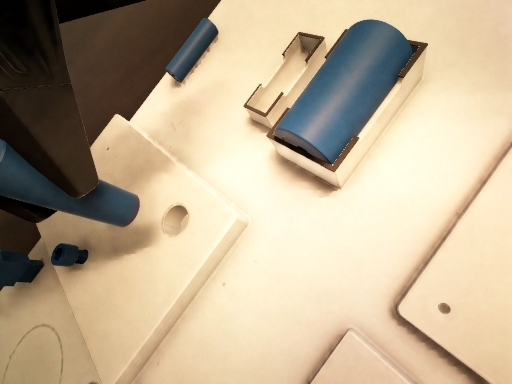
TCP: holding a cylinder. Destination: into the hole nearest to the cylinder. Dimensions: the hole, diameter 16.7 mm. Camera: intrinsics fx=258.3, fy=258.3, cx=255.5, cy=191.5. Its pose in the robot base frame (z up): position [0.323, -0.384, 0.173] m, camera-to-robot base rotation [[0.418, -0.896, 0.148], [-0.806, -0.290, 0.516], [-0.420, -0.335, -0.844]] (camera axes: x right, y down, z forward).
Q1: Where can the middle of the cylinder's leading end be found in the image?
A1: (127, 210)
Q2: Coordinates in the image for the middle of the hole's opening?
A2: (175, 220)
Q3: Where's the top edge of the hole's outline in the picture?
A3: (181, 205)
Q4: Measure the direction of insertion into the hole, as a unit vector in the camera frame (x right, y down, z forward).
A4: [0.42, 0.33, 0.84]
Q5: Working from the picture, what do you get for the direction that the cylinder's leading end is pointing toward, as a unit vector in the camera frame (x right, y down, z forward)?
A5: [0.41, 0.34, 0.84]
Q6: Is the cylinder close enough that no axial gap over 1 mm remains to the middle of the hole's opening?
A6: no
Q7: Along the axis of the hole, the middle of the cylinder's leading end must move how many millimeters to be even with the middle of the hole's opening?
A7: 28.6 mm
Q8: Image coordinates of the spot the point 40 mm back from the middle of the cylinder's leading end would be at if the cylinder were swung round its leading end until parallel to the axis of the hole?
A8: (21, 175)
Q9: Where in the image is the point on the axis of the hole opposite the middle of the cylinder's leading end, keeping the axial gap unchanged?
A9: (131, 204)
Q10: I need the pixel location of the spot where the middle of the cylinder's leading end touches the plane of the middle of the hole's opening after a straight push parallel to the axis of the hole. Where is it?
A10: (171, 224)
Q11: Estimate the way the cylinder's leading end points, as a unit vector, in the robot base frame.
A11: [-0.01, 0.01, -1.00]
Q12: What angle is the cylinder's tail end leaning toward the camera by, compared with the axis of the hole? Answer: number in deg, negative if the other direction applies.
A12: 0
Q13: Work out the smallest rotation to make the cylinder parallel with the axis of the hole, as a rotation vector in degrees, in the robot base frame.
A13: [0, -1, 0]
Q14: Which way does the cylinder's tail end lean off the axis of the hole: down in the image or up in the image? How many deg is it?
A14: up, 1 degree
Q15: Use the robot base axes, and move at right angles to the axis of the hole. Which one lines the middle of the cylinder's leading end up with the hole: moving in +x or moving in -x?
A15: +x
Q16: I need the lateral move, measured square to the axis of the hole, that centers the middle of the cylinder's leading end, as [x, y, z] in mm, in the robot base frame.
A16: [3.1, -1.1, 0.0]
